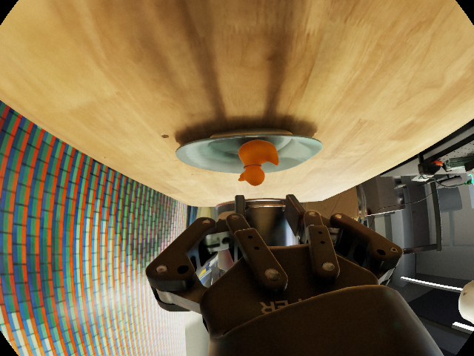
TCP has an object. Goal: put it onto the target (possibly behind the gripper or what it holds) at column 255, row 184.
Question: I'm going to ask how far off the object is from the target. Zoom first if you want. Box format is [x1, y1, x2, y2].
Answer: [190, 150, 310, 270]
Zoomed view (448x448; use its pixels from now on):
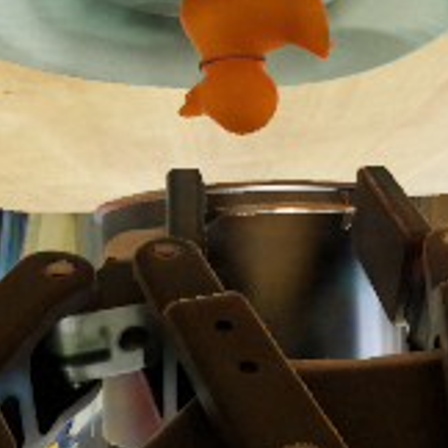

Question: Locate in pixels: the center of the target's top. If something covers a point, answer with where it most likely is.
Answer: [243, 130]

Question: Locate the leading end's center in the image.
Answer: [250, 211]

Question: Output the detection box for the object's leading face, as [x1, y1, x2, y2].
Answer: [93, 177, 406, 233]

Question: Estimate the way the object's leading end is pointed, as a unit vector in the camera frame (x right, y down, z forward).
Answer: [-0.02, -0.95, 0.31]

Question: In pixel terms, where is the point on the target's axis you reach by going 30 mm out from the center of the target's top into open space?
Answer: [248, 225]

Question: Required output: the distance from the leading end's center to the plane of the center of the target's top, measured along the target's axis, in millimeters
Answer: 26 mm

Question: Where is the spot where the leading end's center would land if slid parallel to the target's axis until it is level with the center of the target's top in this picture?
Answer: [245, 130]

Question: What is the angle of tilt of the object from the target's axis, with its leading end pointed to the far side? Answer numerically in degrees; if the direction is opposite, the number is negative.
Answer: 3

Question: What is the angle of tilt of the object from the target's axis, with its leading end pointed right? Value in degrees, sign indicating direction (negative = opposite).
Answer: 1

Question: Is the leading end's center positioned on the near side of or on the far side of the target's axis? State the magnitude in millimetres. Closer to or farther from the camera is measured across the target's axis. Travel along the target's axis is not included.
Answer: Can't tell exactly from this view: somewhere between 7 mm to the near side and 10 mm to the far side. I'd look again from closer, or from another side.
